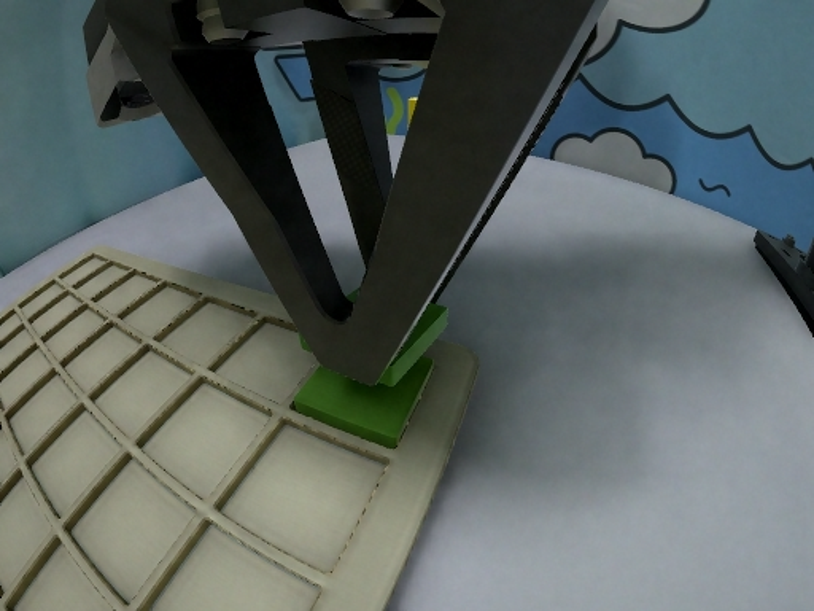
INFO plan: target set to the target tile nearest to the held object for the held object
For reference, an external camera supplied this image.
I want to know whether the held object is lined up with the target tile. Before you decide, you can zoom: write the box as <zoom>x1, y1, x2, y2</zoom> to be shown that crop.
<zoom>200, 190, 500, 490</zoom>
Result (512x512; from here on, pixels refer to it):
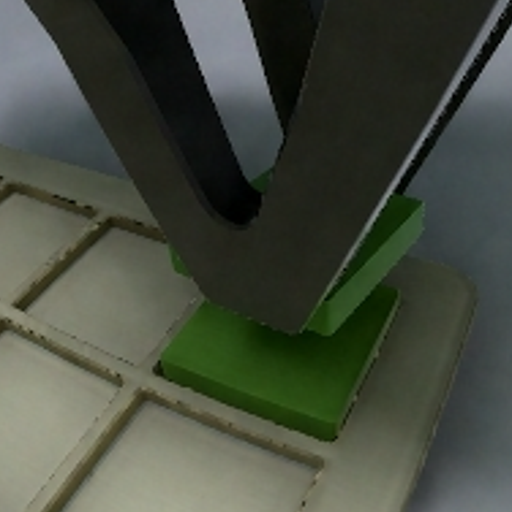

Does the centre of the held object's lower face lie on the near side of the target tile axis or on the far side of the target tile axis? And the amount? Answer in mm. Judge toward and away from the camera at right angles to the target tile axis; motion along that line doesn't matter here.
far side, 6.8 mm

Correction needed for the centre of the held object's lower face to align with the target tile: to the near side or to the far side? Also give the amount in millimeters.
near side, 6.8 mm
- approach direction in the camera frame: [-0.02, 0.82, 0.57]
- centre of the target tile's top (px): (284, 323)

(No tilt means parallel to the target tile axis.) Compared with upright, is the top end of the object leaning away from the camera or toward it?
away

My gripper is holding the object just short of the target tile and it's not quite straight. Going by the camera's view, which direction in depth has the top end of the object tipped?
Away from the camera
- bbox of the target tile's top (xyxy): [155, 245, 402, 425]
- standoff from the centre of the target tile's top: 6.7 mm
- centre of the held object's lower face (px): (300, 252)
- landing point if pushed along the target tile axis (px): (302, 287)
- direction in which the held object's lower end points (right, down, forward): [0.02, 0.86, 0.50]

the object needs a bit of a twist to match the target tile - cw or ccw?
ccw

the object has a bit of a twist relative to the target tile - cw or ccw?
cw
